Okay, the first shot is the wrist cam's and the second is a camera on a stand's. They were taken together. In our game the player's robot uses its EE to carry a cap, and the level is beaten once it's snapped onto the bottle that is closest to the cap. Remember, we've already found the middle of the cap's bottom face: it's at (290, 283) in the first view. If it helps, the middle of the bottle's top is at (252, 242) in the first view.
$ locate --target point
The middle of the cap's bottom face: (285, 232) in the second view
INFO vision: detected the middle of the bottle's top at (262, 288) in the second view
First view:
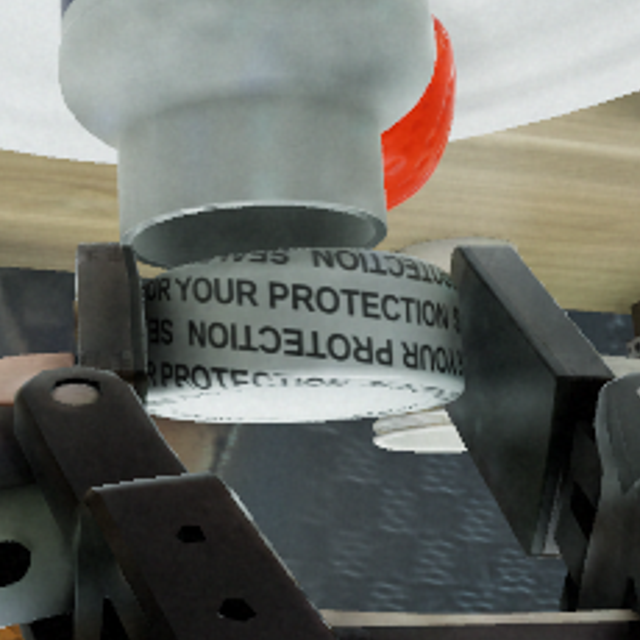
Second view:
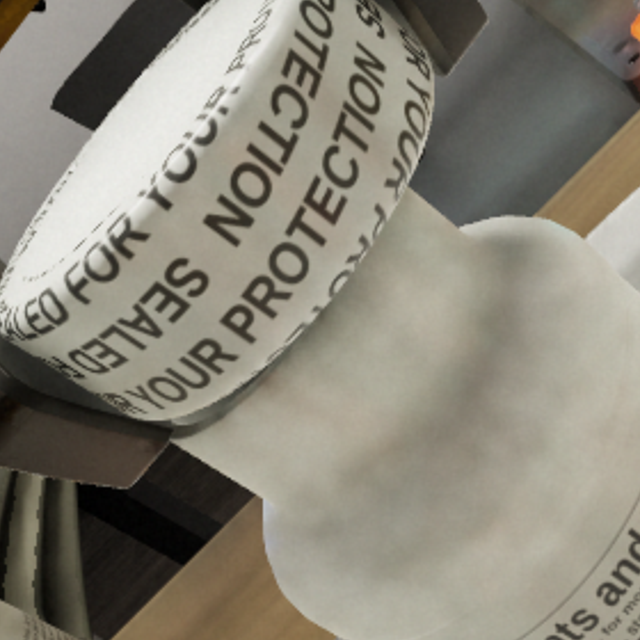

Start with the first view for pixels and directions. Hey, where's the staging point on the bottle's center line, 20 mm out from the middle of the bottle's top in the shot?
(259, 406)
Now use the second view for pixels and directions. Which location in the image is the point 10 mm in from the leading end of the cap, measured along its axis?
(193, 161)
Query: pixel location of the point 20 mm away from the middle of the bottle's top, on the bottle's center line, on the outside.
(80, 157)
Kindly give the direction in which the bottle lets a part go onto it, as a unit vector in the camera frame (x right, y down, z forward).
[0.71, 0.58, 0.41]
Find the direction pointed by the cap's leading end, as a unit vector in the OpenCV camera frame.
[0.69, 0.58, 0.43]
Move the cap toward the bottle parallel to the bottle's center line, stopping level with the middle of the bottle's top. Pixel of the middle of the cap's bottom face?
(316, 255)
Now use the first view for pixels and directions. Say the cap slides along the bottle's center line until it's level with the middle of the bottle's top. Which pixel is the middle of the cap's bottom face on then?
(288, 255)
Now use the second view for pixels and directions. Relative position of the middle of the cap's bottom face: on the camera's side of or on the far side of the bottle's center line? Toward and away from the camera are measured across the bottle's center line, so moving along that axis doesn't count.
Camera's side
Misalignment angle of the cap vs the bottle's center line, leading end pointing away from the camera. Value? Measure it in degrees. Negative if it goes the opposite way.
2
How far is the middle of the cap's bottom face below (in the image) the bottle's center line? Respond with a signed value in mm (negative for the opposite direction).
-5.2
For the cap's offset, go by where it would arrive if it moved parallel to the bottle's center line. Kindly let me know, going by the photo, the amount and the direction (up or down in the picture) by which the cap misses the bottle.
Up, 5.2 mm
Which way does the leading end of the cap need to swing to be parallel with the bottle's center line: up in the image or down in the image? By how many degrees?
0°
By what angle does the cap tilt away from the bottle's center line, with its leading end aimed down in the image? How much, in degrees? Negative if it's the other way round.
0
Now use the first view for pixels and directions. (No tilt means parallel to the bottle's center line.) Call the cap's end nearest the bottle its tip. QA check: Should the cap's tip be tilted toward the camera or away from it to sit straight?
The tip should be tilted 2° away from the camera.
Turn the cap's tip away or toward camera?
away
